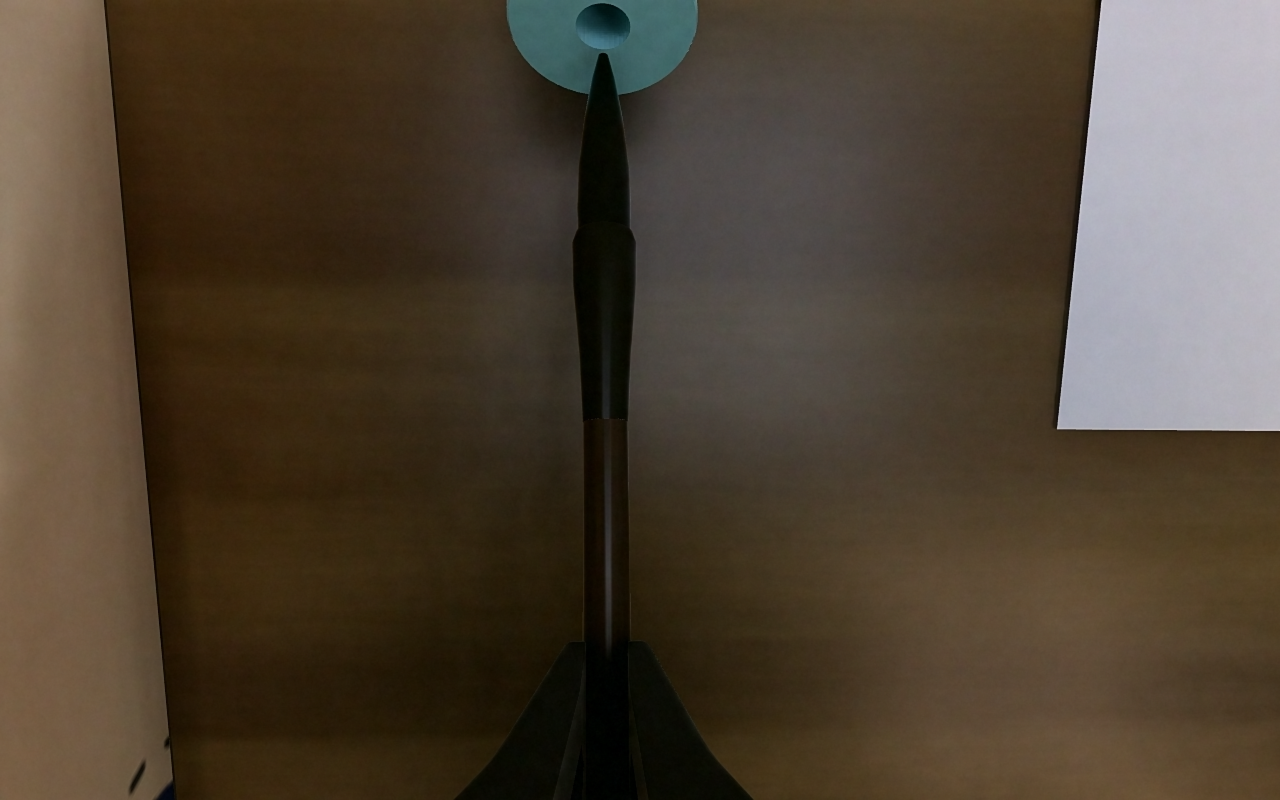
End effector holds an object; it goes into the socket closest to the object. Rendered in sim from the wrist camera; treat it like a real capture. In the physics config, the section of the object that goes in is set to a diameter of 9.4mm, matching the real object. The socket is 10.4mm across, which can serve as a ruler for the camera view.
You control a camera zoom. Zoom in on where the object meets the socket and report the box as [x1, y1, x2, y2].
[520, 0, 740, 220]
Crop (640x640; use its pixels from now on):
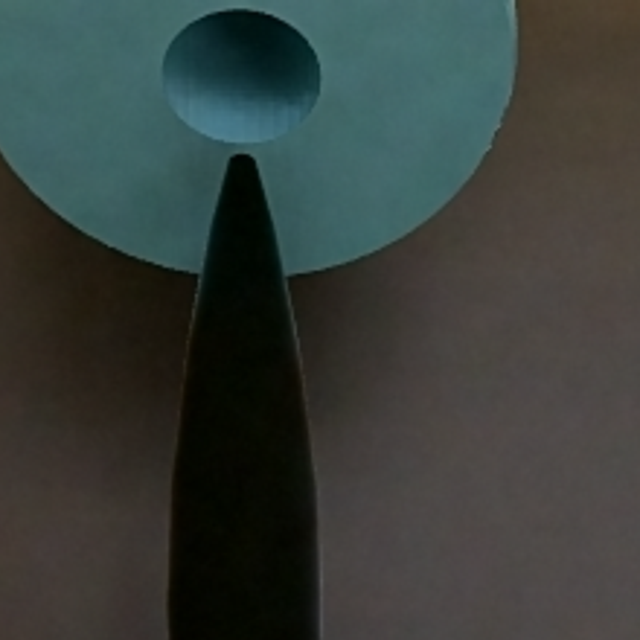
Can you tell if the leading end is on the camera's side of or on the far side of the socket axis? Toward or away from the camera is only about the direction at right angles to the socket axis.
Far side
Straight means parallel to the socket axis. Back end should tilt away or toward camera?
toward
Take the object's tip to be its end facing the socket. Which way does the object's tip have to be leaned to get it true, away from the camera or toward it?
Away
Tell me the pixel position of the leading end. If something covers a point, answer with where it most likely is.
(241, 156)
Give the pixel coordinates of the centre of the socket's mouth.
(241, 79)
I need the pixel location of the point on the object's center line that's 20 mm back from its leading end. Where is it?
(243, 425)
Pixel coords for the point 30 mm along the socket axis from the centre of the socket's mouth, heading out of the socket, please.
(244, 472)
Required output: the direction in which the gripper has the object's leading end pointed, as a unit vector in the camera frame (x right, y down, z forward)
[-0.02, -0.98, 0.19]
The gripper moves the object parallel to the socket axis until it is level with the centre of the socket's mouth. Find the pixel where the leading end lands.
(241, 134)
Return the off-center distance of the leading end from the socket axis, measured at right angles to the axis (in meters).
0.004
